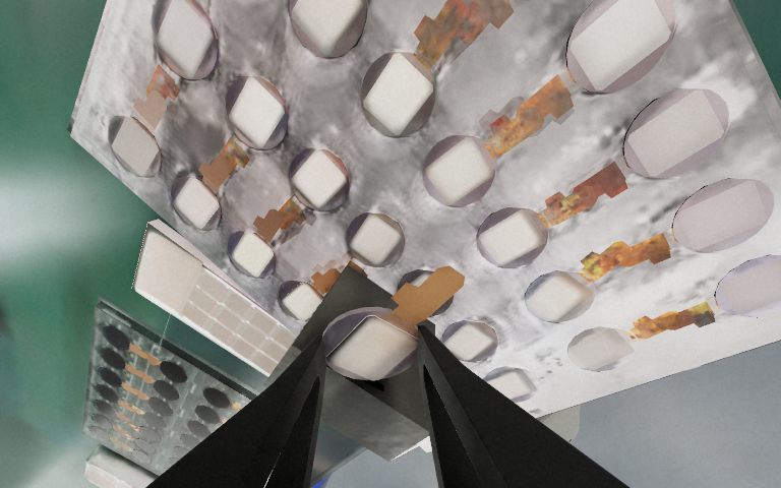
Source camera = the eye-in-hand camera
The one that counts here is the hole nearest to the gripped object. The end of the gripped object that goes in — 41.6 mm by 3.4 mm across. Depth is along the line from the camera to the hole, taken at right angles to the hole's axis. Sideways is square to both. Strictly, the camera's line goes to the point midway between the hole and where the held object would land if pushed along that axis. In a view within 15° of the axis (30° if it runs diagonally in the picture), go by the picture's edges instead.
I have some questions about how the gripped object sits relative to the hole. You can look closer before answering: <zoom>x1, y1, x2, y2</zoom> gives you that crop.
<zoom>170, 158, 500, 488</zoom>
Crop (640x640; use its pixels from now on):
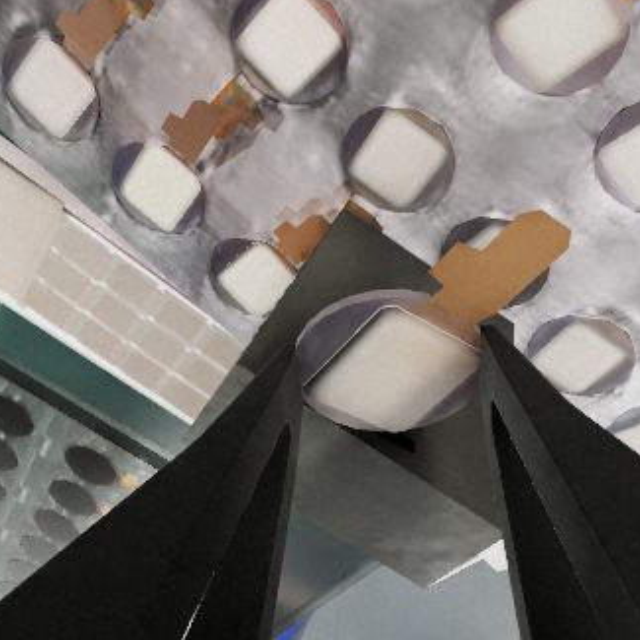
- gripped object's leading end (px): (339, 418)
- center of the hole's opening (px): (348, 407)
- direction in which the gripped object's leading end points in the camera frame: [-0.60, 0.71, 0.38]
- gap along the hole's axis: 9 mm
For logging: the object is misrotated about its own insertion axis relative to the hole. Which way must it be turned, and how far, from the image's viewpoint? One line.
clockwise 14.2 degrees
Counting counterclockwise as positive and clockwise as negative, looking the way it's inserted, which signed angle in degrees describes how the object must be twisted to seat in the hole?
-14.2°
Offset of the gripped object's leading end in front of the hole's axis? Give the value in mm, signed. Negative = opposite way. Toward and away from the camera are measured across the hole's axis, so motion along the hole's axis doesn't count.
12
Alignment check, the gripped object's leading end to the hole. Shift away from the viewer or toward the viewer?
away
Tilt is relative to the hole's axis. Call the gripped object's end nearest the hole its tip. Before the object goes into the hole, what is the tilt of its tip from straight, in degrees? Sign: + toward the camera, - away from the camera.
+3.5°
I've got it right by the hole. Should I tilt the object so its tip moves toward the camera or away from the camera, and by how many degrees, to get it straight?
Tip away from the camera, 3.5°
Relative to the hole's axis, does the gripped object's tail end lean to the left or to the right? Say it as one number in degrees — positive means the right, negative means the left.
1.5
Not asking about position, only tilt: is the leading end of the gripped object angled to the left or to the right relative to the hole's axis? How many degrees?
left, 1.5°
